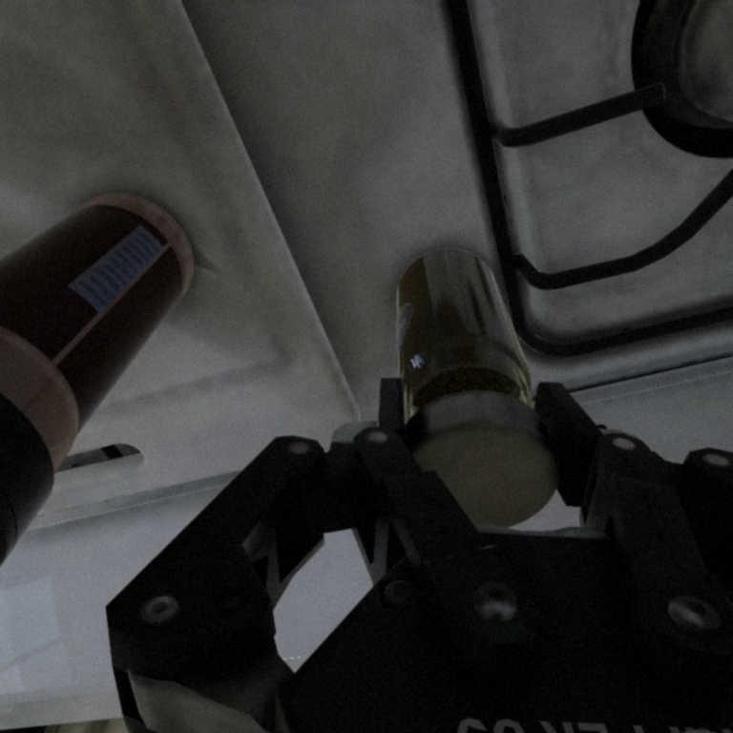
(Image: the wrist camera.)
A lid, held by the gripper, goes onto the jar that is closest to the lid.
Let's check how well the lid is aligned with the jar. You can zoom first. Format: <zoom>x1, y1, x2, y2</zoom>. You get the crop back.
<zoom>340, 310, 570, 540</zoom>
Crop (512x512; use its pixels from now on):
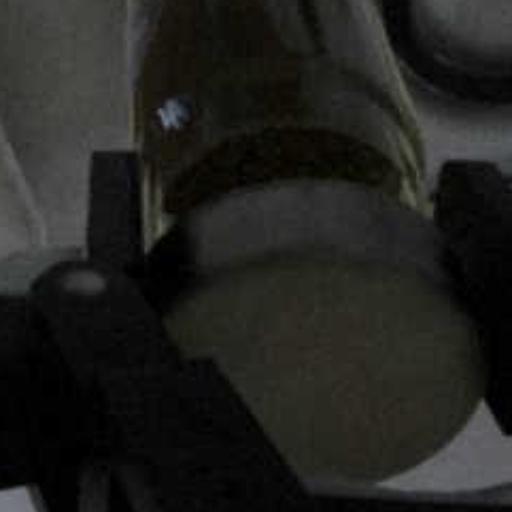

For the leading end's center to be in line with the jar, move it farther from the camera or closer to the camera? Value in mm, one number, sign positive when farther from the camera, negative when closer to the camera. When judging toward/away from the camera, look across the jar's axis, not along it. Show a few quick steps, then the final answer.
Leading end at (295, 310), jar at (285, 232)
Gap along the axis ≈ 11.1 mm
Pushed straight on, it lands at (286, 256)
Its miss has a component of 24.2 px farther from the camera
Scale that way ≈ 5.27 px/mm
Offset = 24.2 / 5.27 = 4.6 mm
So: -4.6

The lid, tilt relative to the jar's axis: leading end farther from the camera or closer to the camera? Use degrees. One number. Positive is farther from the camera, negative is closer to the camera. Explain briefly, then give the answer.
If it were straight, the lid would be seen about 44° from end-on
It's seen about 43° from end-on
Its back end leans 44 - 43 = 1° closer to the camera, so its leading end points farther from the camera
So: 1
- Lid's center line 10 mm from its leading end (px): (304, 363)
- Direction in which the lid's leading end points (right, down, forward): [0.06, -0.56, 0.83]
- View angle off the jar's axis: 40°
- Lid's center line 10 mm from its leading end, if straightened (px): (304, 364)
